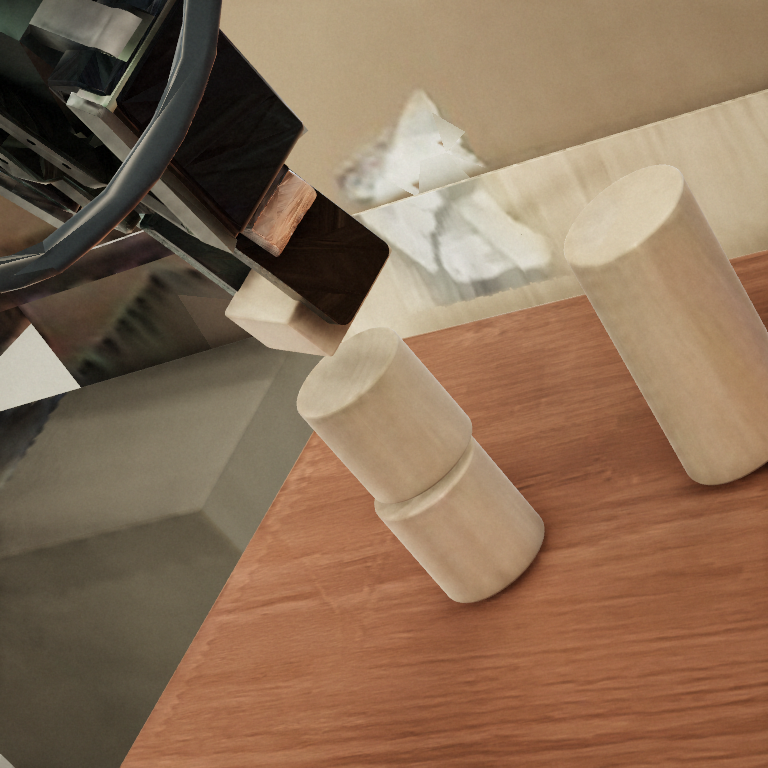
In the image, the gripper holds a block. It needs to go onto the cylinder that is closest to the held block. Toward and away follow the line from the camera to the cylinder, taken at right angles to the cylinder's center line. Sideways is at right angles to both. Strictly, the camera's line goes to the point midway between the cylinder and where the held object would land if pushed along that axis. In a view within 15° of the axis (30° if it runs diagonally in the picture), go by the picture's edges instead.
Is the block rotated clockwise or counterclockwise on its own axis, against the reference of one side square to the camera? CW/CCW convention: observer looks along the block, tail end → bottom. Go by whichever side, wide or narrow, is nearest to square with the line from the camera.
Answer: counterclockwise
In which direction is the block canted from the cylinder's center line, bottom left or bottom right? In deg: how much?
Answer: 11 deg right
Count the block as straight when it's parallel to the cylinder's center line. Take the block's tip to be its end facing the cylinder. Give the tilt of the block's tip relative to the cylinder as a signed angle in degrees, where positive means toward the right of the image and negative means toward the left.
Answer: +11°
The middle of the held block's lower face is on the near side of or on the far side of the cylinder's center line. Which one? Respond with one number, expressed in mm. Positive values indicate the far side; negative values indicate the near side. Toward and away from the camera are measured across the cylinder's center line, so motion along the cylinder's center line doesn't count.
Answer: 1
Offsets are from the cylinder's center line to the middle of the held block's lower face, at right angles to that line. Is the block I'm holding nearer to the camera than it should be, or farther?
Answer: It's farther than it should be.
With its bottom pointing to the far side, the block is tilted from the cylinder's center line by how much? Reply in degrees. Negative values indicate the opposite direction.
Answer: 4
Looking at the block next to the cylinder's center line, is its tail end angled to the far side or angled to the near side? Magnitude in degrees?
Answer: 4 deg to the near side
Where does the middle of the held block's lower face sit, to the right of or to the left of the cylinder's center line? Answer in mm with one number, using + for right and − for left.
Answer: 8
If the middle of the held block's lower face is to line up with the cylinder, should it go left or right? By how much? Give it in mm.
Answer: 8 mm left
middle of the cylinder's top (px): [345, 370]
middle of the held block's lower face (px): [331, 298]
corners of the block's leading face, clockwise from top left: [329, 241], [396, 247], [333, 358], [267, 349]
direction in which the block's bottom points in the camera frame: [0.71, 0.52, 0.48]
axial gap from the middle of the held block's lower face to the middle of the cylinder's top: 15 mm
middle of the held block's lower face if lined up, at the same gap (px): [305, 324]
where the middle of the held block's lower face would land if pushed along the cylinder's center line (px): [371, 345]
